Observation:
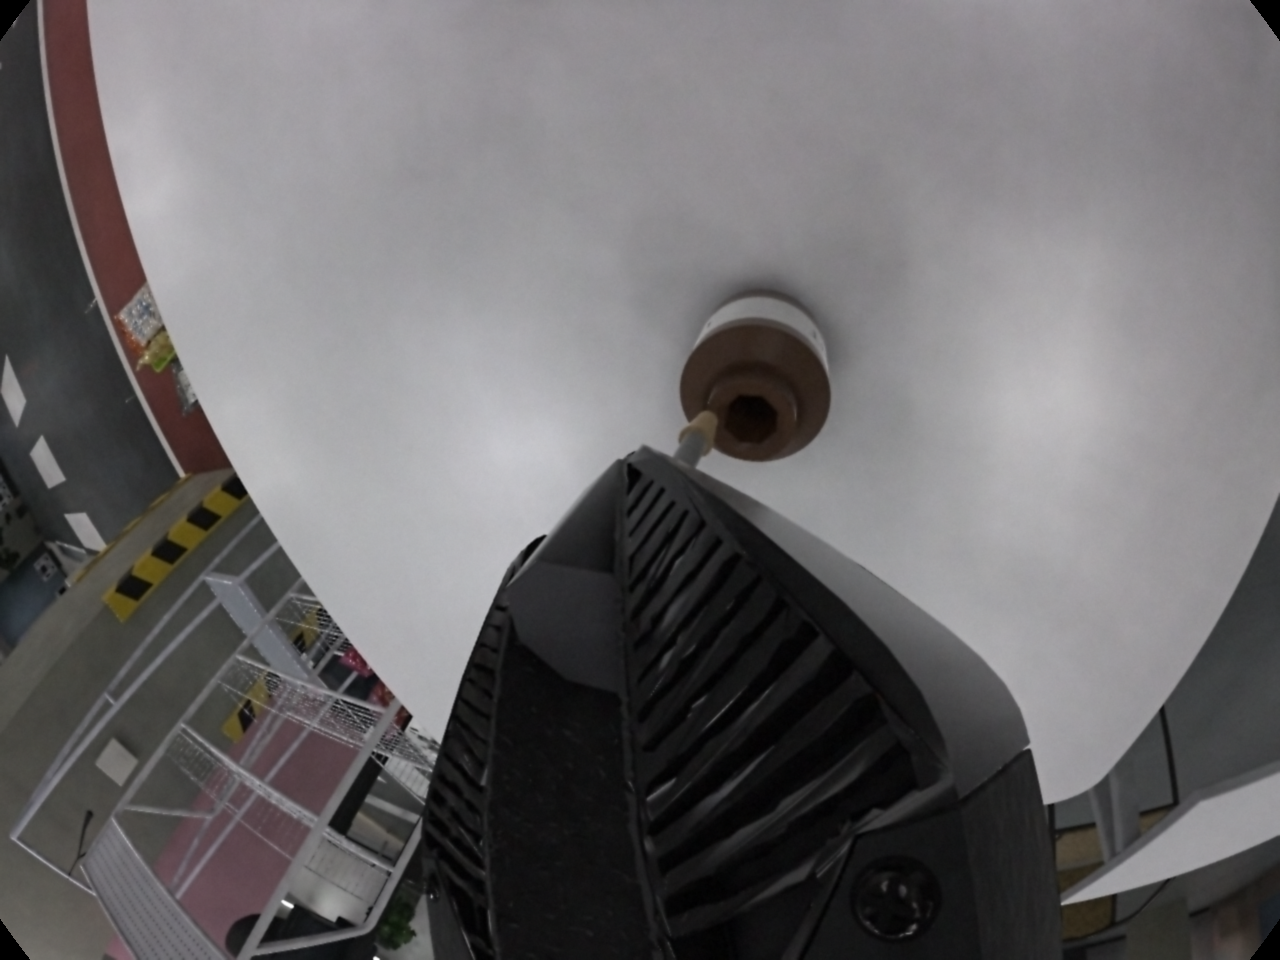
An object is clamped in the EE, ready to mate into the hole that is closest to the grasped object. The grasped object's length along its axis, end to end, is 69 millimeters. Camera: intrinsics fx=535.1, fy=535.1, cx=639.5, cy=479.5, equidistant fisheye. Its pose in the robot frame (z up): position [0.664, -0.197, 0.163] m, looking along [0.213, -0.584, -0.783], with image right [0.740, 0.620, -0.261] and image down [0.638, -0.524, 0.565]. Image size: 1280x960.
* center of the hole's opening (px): (749, 422)
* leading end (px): (709, 417)
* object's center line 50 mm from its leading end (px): (636, 545)
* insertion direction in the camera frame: [0.26, -0.56, 0.78]
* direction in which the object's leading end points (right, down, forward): [0.33, -0.48, 0.81]
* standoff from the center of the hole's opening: 5.8 mm
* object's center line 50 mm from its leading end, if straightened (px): (657, 570)
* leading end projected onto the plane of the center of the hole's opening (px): (712, 406)
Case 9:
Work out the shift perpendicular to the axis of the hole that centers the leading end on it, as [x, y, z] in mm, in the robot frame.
[9.0, 3.6, 0.0]
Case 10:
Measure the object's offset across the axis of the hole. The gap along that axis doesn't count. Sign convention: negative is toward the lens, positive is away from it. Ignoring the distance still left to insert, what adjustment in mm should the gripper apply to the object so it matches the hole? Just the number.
1.8
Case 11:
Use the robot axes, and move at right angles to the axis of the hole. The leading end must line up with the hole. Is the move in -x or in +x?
+x
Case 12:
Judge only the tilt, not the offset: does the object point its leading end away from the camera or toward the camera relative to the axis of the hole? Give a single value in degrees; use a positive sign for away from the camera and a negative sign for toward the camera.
4
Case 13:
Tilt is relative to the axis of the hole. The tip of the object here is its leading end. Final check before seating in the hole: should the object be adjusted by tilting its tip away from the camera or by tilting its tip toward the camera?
It should be adjusted by tilting its tip 4° toward the camera.
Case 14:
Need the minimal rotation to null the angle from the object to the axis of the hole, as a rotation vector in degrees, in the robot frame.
[1, 6, 0]
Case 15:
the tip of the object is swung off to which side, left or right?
right
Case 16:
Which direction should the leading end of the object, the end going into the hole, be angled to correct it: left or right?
left
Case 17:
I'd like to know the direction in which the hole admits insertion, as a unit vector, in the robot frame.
[0.00, 0.00, -1.00]
